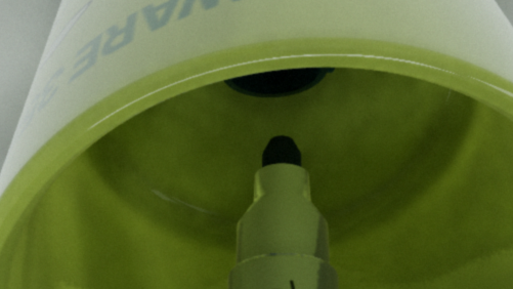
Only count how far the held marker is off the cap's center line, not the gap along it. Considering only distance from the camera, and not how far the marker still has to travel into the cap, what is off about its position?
It is too far from the camera

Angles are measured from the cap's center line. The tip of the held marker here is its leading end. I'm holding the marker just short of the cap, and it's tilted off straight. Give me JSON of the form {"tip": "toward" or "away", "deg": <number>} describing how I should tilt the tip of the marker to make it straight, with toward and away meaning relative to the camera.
{"tip": "toward", "deg": 3.6}

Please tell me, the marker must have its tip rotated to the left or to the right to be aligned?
To the left.

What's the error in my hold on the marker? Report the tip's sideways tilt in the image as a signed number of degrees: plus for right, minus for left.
3.5°

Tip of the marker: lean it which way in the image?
Left
